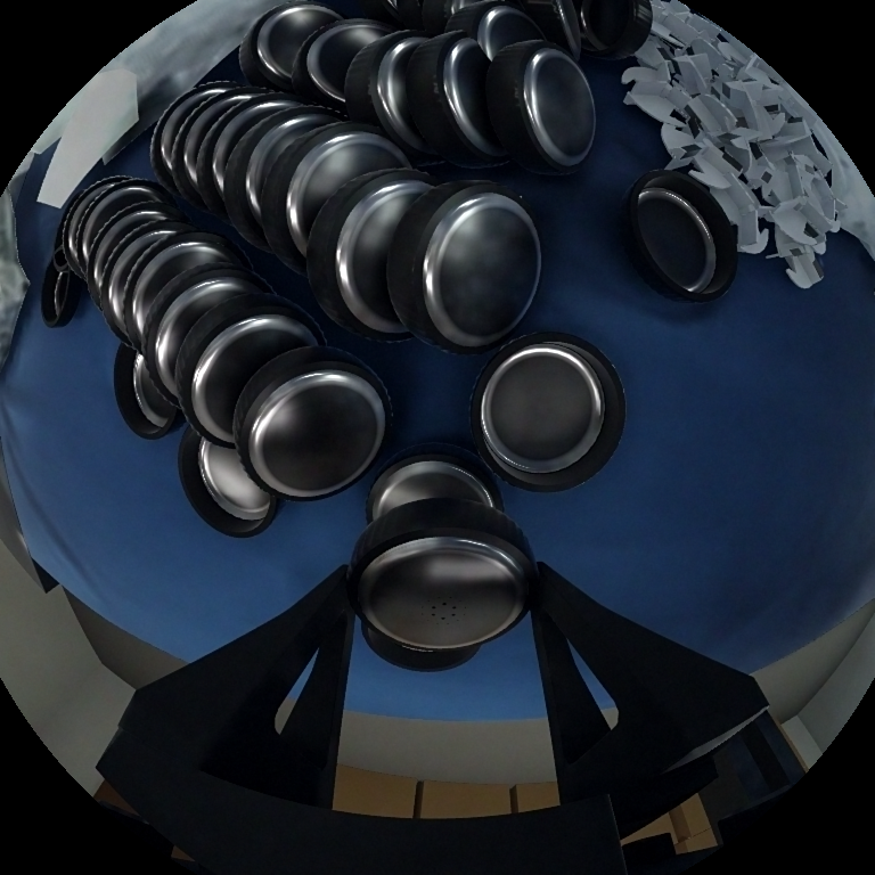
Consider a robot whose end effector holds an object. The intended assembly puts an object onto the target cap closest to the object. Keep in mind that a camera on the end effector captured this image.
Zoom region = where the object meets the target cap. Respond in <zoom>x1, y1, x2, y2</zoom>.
<zoom>280, 430, 570, 720</zoom>
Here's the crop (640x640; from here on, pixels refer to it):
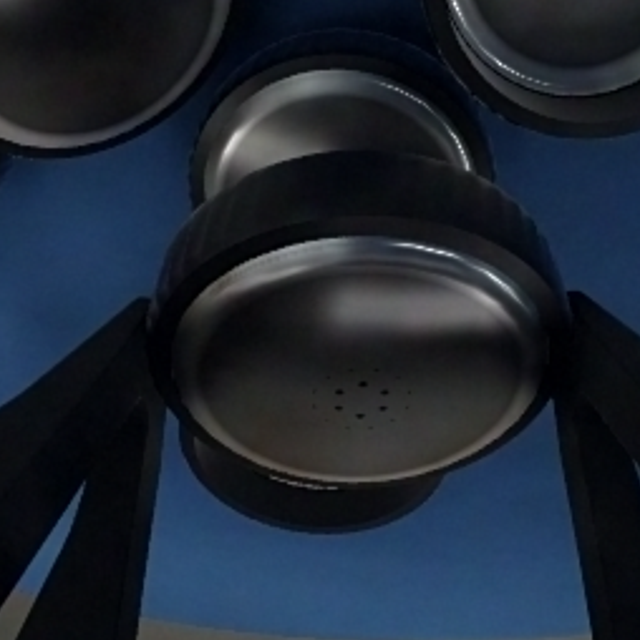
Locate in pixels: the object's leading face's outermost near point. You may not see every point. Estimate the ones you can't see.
[380, 146]
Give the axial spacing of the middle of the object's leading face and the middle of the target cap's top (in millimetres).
28
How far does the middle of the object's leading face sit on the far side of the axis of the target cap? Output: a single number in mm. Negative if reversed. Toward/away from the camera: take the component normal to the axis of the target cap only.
2
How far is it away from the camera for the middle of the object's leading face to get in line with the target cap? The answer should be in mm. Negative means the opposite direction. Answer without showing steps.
-2
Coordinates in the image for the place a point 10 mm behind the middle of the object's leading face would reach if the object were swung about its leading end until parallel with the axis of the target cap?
[354, 357]
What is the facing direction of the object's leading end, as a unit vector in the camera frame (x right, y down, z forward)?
[-0.02, -0.37, 0.93]
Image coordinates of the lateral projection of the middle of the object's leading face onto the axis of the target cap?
[325, 299]
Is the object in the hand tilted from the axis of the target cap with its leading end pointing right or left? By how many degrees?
5° left
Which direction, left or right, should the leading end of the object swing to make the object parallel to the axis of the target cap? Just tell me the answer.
right
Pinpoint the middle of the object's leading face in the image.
[358, 313]
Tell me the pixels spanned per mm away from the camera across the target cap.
5.0
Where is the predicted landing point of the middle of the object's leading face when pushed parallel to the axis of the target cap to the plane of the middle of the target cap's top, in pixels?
[364, 221]
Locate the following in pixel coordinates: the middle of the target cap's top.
[338, 209]
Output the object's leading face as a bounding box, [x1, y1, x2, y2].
[159, 145, 555, 432]
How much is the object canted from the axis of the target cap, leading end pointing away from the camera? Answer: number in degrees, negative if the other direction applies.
-7
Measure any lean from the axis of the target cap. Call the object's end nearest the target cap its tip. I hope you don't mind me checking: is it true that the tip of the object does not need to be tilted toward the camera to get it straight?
Yes
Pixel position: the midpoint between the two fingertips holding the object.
[359, 331]
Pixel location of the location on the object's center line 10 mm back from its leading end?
[360, 364]
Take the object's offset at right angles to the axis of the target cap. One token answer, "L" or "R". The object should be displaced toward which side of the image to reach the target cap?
L
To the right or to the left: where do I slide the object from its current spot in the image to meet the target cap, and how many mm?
To the left, 5 mm
